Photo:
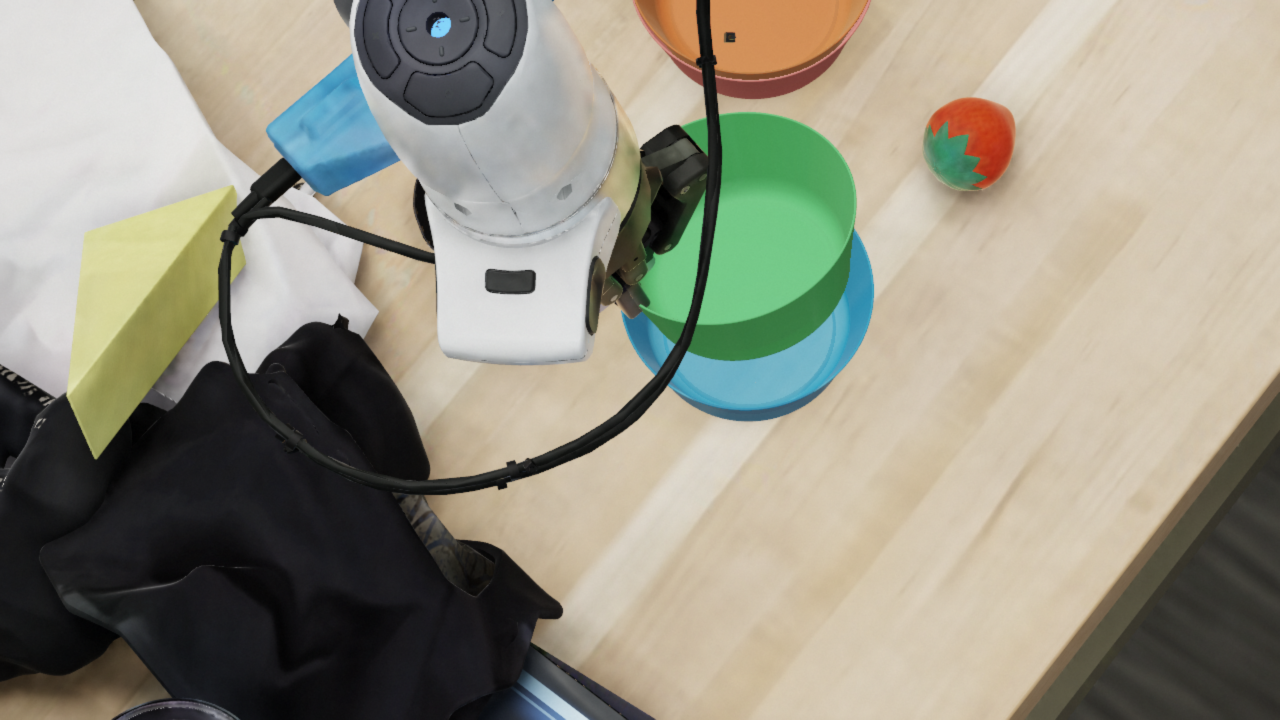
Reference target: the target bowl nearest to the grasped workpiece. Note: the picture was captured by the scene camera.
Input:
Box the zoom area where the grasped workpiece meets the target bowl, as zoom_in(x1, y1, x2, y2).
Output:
zoom_in(460, 50, 950, 540)
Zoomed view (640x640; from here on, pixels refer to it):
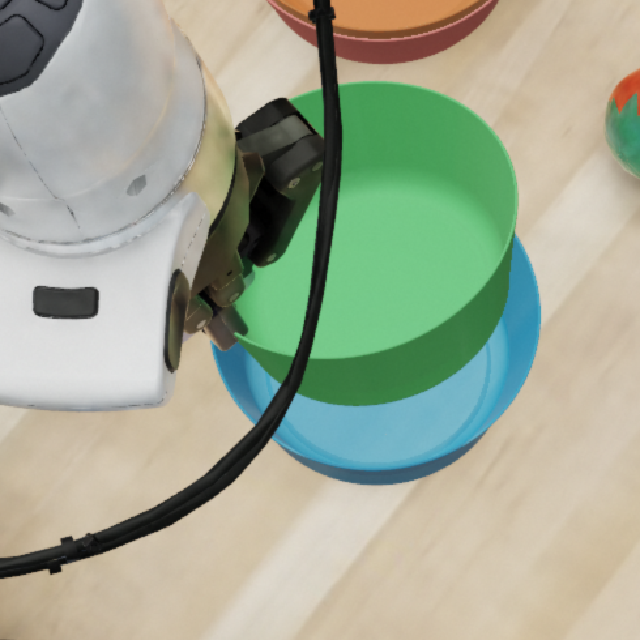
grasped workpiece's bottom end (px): [375, 296]
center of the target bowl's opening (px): [374, 315]
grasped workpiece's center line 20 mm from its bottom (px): [364, 263]
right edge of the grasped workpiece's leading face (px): [508, 275]
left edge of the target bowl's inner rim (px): [211, 327]
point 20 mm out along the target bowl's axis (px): [372, 294]
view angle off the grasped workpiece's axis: 38°
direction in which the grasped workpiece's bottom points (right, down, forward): [0.21, 0.56, 0.80]
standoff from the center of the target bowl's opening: 35.1 mm
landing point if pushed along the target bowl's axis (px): [377, 333]
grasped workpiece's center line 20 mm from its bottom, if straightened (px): [373, 275]
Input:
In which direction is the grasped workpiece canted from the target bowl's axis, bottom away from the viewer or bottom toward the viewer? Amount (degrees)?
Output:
14° toward
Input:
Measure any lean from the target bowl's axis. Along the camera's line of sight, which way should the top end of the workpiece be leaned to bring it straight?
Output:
Toward the camera
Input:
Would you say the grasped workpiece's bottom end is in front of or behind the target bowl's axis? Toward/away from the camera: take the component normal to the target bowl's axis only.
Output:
in front
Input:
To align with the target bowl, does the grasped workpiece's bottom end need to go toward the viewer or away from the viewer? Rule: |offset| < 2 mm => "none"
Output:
away
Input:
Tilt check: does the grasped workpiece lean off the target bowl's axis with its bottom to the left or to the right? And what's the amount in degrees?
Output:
9° right
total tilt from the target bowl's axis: 17°
